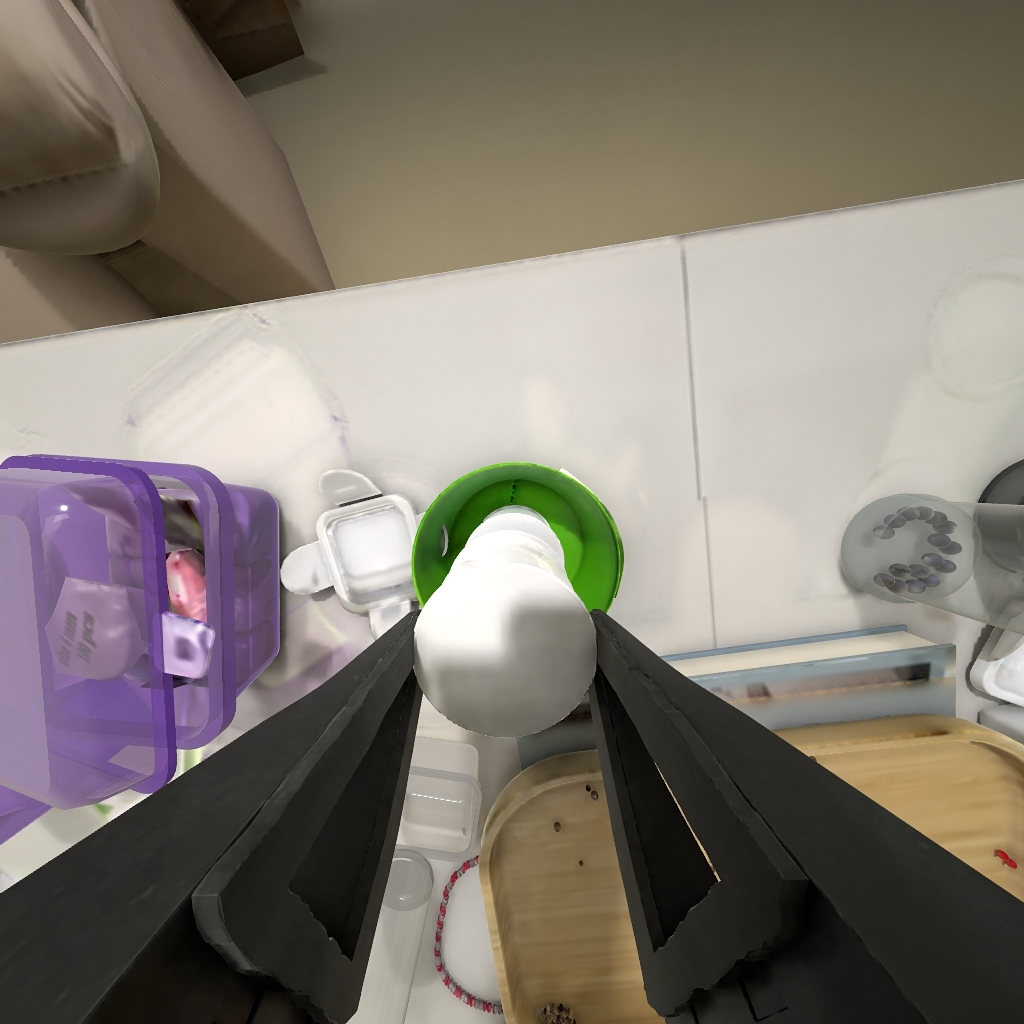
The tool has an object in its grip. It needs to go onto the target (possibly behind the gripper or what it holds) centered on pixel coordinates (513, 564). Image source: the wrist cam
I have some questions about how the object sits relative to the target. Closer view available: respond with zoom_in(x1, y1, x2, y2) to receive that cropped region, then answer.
zoom_in(380, 430, 650, 700)
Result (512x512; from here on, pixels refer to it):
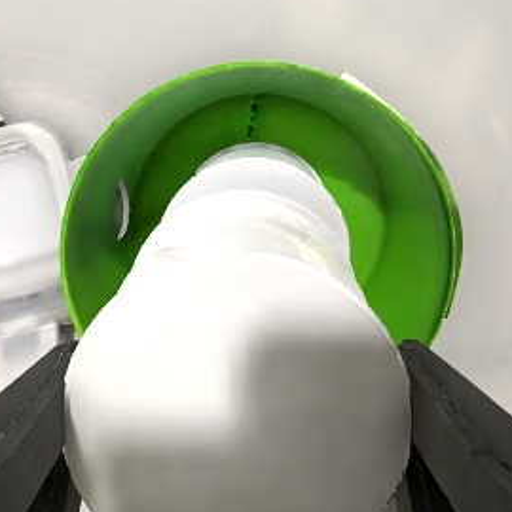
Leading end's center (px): (242, 300)
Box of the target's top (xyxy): [155, 157, 351, 348]
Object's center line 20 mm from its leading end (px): (240, 342)
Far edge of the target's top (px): (245, 349)
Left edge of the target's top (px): (154, 247)
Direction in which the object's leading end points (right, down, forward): [0.00, -0.13, 0.99]
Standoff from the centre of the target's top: 22 mm
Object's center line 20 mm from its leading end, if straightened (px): (238, 339)
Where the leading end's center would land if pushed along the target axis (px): (245, 270)
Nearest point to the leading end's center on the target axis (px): (251, 282)

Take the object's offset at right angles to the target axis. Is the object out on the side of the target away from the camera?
Yes

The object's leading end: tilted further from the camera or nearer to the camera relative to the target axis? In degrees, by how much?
1° nearer
